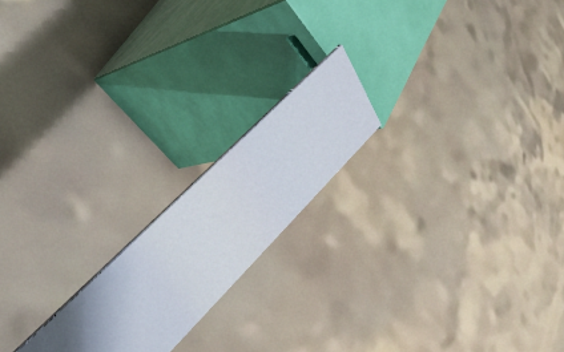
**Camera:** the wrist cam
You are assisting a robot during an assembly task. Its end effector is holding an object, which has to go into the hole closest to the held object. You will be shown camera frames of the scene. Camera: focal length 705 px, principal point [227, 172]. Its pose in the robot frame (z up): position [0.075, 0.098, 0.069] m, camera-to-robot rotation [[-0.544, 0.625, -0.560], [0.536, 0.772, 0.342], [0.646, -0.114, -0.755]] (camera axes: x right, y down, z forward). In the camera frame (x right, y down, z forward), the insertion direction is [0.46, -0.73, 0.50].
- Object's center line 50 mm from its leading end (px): [195, 252]
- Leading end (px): [360, 85]
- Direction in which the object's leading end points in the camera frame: [0.65, -0.63, 0.43]
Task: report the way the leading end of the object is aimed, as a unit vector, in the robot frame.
[-0.99, 0.01, 0.17]
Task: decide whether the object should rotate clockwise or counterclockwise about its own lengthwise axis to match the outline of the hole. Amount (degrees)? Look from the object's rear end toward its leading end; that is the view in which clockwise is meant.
Counterclockwise, 4.1°
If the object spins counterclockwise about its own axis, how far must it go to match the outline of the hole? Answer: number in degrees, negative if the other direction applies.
+4.1
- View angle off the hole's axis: 49.3°
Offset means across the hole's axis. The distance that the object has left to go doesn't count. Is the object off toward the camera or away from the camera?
toward the camera
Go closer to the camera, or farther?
Farther.
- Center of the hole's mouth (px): [318, 73]
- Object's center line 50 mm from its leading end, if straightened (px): [251, 286]
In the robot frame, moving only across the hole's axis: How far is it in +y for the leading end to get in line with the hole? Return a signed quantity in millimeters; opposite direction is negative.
-2.9
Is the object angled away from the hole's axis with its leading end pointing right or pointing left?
Right
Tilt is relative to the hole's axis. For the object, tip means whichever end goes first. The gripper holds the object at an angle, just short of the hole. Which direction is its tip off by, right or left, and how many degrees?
Right, 13.0 degrees
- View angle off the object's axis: 52.1°
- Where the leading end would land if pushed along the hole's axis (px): [367, 72]
